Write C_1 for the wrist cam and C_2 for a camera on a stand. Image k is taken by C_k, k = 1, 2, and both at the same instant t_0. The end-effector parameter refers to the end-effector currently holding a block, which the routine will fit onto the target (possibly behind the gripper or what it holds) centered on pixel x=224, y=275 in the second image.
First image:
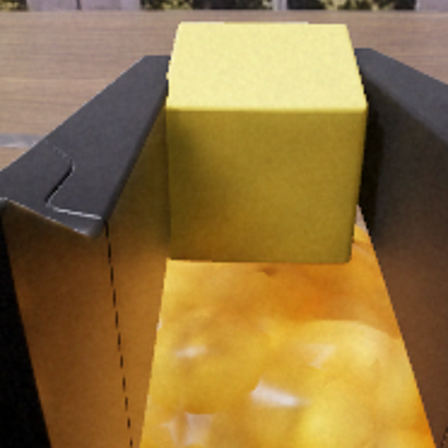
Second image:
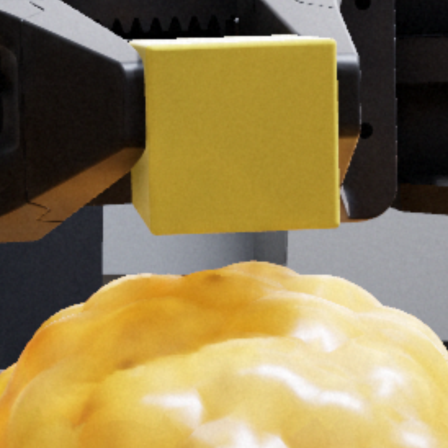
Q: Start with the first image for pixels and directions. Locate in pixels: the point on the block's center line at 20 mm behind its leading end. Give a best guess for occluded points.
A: [263, 90]
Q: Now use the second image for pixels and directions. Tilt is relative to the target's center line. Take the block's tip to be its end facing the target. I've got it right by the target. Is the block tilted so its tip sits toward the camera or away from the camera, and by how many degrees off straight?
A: Tip toward the camera, 7°
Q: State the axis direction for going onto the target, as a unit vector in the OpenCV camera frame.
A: [0.01, 0.98, 0.19]
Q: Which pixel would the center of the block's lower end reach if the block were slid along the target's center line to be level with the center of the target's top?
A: [227, 281]
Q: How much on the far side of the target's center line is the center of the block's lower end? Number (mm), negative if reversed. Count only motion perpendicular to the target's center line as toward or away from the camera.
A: -2.8
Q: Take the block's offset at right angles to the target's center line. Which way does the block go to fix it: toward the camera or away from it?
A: Away from the camera, 2.8 mm.
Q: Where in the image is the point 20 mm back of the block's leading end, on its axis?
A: [225, 73]
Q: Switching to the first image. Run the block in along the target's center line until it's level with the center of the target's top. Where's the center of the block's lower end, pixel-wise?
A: [259, 263]
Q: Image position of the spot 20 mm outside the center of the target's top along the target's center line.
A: [259, 154]
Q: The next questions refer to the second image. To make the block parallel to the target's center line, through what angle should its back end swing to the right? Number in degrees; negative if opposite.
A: 3
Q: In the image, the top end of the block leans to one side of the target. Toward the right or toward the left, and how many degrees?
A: Toward the left, 3°
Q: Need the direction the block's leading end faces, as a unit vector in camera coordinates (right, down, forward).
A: [0.03, 1.00, 0.06]
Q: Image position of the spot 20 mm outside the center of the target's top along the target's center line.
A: [228, 138]
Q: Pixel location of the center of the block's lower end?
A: [229, 217]
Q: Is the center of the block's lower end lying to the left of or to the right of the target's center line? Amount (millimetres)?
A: right, 0.4 mm
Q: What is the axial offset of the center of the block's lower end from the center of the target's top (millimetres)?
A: 9.4 mm
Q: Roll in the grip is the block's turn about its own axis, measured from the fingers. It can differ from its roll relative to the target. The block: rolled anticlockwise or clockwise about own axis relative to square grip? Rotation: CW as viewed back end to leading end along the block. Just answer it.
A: clockwise
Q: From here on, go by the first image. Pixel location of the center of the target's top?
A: [258, 273]
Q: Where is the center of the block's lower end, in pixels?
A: [259, 210]
